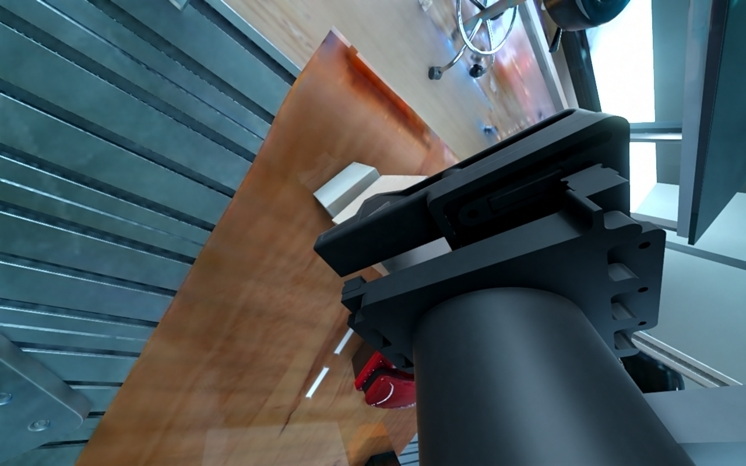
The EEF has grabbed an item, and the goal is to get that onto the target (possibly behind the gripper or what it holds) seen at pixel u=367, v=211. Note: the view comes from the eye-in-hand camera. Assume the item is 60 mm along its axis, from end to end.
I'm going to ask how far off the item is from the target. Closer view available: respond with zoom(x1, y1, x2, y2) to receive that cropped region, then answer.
zoom(280, 120, 460, 300)
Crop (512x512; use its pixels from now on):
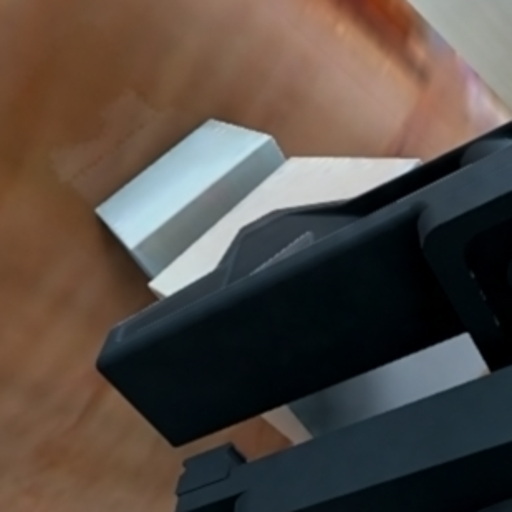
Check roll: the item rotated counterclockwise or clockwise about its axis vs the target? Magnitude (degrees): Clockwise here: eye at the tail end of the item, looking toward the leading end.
Counterclockwise, 1°
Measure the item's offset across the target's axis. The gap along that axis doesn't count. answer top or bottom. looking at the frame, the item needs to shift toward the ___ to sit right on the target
top
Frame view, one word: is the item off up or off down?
down
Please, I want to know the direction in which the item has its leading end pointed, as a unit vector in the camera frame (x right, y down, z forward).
[-0.44, -0.23, 0.87]
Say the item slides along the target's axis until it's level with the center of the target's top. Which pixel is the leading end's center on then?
(246, 270)
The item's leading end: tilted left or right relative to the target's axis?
Left
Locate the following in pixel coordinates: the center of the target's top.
(248, 259)
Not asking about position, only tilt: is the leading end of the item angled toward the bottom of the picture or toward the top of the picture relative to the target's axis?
Down
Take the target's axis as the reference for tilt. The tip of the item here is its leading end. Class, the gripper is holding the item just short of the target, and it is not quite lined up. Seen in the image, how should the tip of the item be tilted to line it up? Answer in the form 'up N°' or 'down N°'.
up 8°
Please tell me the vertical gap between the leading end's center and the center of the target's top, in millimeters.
22 mm
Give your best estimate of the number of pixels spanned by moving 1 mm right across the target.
2.7
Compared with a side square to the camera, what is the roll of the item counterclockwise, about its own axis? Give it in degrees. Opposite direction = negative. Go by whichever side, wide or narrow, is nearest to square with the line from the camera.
-28
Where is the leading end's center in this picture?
(274, 290)
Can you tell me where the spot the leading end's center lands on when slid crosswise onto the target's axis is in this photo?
(276, 279)
